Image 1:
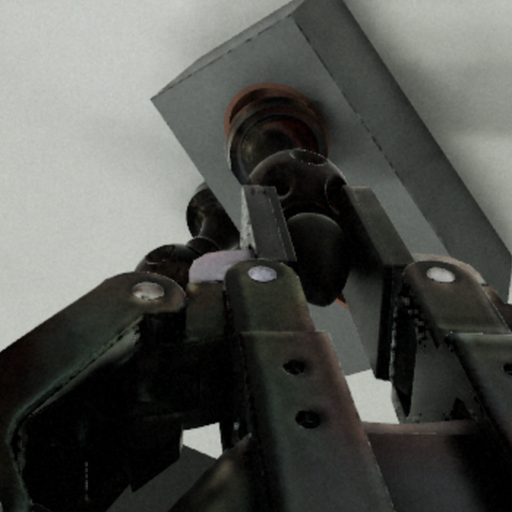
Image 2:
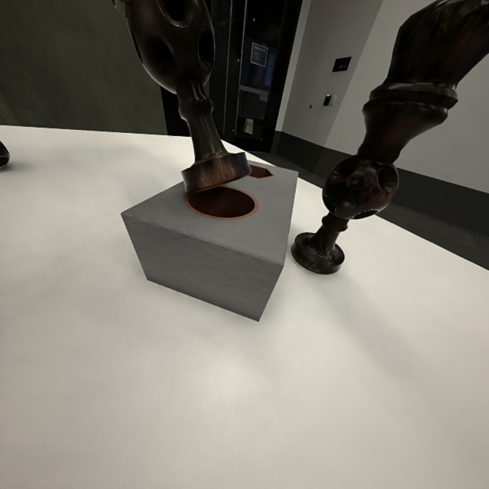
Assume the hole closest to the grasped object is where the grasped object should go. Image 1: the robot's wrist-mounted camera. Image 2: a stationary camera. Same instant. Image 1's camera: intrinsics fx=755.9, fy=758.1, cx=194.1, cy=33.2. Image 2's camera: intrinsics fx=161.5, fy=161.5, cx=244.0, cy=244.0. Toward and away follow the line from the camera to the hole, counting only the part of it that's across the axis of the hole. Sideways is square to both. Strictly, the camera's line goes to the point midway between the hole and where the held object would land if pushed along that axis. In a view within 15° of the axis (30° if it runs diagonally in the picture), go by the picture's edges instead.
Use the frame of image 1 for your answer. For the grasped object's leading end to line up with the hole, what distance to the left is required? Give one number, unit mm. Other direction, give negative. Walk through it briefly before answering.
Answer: Leading end at (274, 144), hole at (275, 134)
Gap along the axis ≈ 6.9 mm
Pushed straight in, it lands at (282, 134)
Its miss has a component of 5.6 px to the right
Scale that way ≈ 3.29 px/mm
Offset = 5.6 / 3.29 = 1.7 mm
Final answer: 1.7

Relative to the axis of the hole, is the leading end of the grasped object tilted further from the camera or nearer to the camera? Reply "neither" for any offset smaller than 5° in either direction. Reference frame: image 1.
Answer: further

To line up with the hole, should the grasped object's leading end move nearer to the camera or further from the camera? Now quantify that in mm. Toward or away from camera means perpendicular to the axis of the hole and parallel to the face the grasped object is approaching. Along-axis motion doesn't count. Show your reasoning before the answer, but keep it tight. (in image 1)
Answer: Image 1: leading end at (274, 144), hole at (275, 134)
Image 2: leading end at (219, 183), hole at (222, 200)
Let g be the gap along the axis, d the offset away from image 1's camera, and s the offset to the right in image 1
s ≈ 1.7 mm
In image 1 it looks 2.4 mm out along the axis: 0.54 g + 0.84 d - 0.01 s = 2.4
In image 2 it looks 6.9 mm out along the axis: 0.9 g + 0.44 s = 6.9
Solving: g = 6.8 mm, d = -1.5 mm
Final answer: further, 1.5 mm

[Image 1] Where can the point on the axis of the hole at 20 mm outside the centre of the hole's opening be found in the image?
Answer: (252, 164)

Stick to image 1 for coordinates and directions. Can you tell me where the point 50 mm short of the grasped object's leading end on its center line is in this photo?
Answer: (301, 211)

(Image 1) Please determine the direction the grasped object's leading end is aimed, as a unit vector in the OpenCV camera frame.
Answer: [-0.02, -0.17, 0.99]

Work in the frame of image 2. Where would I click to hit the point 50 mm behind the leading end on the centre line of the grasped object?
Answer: (168, 24)

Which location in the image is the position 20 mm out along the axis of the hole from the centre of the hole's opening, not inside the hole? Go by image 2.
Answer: (225, 152)

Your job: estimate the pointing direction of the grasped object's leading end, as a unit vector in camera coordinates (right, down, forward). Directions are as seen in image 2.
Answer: [0.27, 0.87, 0.42]

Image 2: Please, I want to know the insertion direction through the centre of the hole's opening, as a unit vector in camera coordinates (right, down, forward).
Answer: [-0.14, 0.75, 0.64]

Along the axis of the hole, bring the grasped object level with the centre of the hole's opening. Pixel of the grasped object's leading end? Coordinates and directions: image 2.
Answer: (219, 198)
